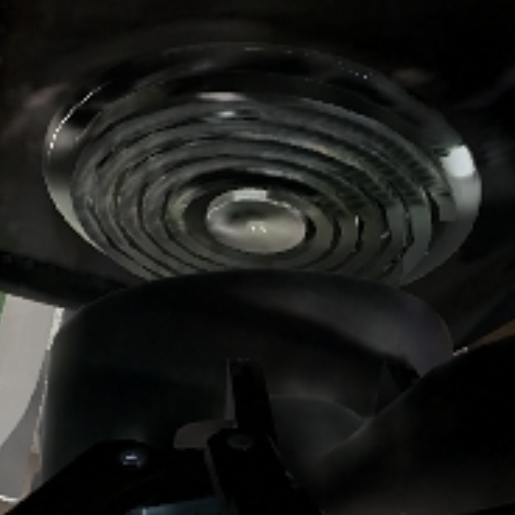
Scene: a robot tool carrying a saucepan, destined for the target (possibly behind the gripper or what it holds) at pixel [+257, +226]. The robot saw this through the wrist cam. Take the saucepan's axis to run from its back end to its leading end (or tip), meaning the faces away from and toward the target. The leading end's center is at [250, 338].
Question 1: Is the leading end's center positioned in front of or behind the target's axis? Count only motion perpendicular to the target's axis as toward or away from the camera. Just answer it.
behind
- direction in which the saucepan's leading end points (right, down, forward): [0.01, -0.93, 0.37]
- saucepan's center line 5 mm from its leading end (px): [250, 349]
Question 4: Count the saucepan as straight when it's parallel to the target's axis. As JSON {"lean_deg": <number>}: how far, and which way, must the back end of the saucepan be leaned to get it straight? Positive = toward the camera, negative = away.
{"lean_deg": 4}
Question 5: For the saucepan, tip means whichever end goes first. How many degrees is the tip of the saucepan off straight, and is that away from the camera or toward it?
4°, toward the camera
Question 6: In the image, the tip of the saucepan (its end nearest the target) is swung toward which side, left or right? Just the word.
left
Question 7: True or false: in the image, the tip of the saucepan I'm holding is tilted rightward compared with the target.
False
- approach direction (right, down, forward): [0.15, -0.89, 0.43]
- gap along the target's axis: 52 mm
